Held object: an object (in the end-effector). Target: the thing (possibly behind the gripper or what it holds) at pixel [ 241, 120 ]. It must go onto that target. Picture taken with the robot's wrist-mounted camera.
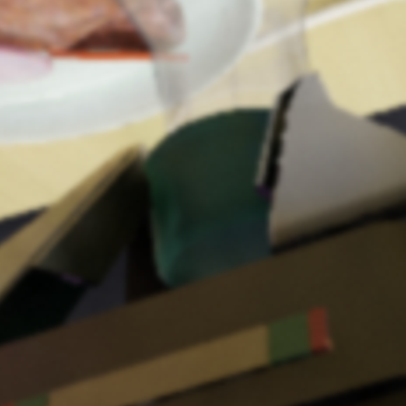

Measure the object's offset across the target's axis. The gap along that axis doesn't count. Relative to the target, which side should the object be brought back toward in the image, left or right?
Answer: Right

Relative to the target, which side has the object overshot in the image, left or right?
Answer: Left

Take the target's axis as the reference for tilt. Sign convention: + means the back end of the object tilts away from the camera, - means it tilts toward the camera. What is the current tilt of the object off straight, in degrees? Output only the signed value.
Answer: -11
